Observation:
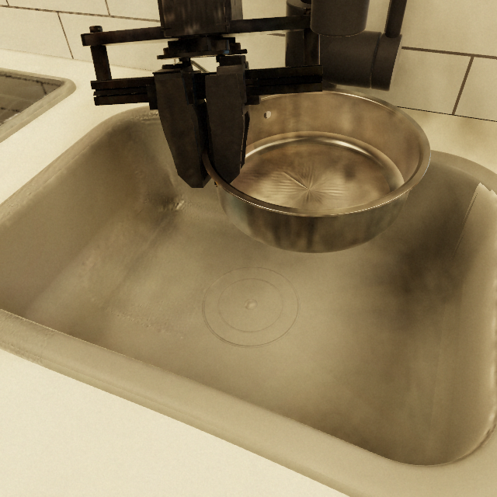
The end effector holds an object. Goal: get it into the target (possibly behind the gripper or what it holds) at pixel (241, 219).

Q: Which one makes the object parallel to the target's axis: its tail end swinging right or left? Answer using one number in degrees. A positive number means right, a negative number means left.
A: 1
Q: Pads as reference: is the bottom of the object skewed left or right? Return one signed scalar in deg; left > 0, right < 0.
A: 2
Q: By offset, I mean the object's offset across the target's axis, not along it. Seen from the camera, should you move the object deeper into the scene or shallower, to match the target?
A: Shallower
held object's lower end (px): [309, 191]
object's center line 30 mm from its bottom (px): [312, 137]
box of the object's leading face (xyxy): [222, 142, 399, 255]
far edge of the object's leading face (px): [305, 142]
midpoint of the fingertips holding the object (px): [215, 184]
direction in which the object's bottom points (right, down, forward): [0.06, 0.68, 0.73]
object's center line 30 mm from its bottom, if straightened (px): [313, 137]
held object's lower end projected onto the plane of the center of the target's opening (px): [308, 193]
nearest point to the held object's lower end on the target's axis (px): [241, 217]
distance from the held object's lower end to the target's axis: 37.6 mm
